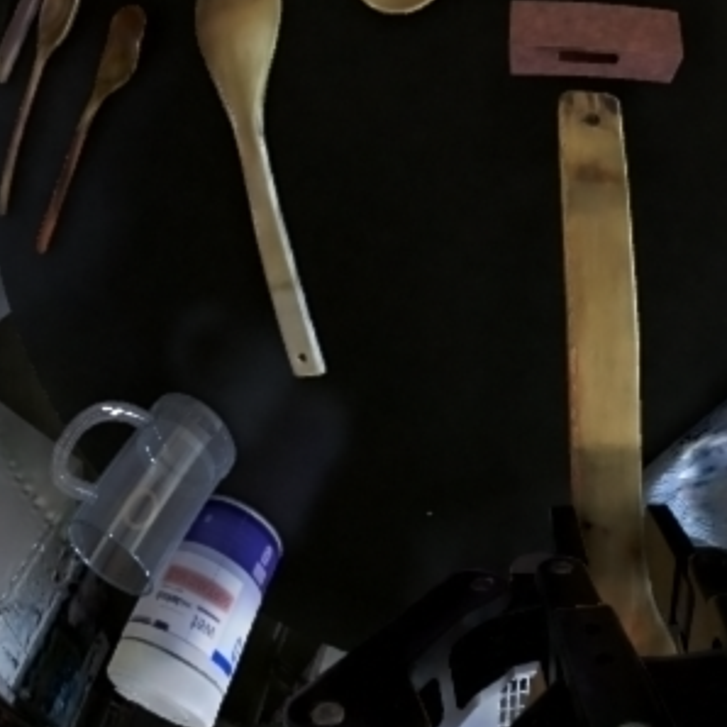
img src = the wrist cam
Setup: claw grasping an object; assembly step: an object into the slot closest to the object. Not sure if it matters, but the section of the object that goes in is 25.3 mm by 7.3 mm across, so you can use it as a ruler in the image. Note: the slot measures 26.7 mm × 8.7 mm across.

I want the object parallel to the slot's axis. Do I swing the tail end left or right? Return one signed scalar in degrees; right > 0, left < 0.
-1

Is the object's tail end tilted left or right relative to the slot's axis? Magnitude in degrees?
right, 1 degree

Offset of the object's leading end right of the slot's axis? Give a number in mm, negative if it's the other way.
-0.2

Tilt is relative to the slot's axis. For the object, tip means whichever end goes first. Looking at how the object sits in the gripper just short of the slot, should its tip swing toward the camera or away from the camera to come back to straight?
Its tip should swing 14° toward the camera.

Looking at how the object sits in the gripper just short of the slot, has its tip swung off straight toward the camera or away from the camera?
Its tip has swung 14° away from the camera.

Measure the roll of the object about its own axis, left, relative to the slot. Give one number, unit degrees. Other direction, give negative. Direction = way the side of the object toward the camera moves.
-3

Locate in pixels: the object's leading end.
x=589, y=95

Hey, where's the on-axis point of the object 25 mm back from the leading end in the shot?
x=591, y=137

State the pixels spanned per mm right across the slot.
2.4

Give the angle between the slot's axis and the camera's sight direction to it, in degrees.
54 degrees

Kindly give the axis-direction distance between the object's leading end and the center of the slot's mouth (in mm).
20.5 mm

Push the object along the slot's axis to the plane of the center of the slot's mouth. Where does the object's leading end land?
x=587, y=57

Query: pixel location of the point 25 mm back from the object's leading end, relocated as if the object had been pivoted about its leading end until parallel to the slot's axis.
x=590, y=145
